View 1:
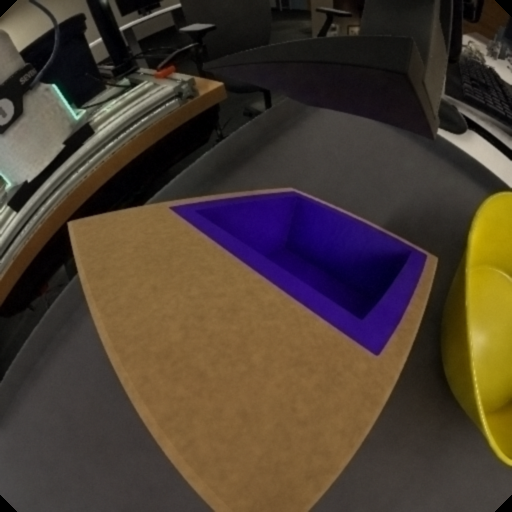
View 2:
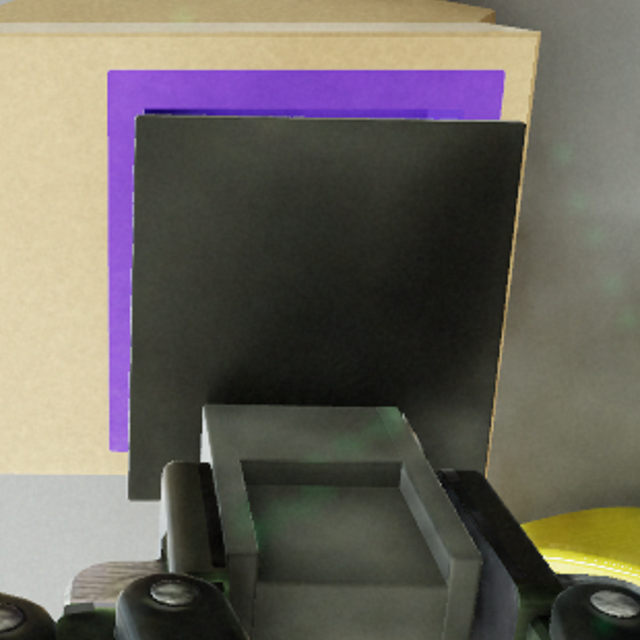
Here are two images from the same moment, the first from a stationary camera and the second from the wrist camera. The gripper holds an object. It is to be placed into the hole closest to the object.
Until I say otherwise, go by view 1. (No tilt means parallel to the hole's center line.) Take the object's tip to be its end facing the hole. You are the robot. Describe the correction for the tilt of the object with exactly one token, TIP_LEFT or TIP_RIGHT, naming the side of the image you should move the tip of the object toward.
TIP_RIGHT

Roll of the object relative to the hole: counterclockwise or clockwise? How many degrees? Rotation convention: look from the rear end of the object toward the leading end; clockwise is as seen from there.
clockwise, 1°

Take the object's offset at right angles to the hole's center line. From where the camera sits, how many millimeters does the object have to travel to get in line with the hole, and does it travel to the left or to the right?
5.8 mm, to the right

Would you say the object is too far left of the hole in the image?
Yes
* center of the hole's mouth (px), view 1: (317, 231)
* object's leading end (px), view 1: (332, 95)
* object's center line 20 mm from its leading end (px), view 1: (344, 43)
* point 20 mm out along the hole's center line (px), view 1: (332, 177)
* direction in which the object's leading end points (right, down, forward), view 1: [-0.20, 0.84, 0.50]
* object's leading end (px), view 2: (312, 311)
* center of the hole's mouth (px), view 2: (294, 274)
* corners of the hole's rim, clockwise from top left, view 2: (143, 108), (465, 109), (433, 425), (140, 422)
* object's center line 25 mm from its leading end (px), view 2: (338, 365)
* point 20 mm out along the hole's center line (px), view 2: (306, 300)
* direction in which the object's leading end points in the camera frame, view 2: [0.01, -0.39, 0.92]
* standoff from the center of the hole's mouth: 46.5 mm
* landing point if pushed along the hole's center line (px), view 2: (283, 247)
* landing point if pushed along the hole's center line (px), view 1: (301, 226)

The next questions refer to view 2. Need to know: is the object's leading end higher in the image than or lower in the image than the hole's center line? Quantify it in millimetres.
higher, 5.3 mm

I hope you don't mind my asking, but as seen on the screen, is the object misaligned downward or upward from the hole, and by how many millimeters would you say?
Upward, 5.3 mm
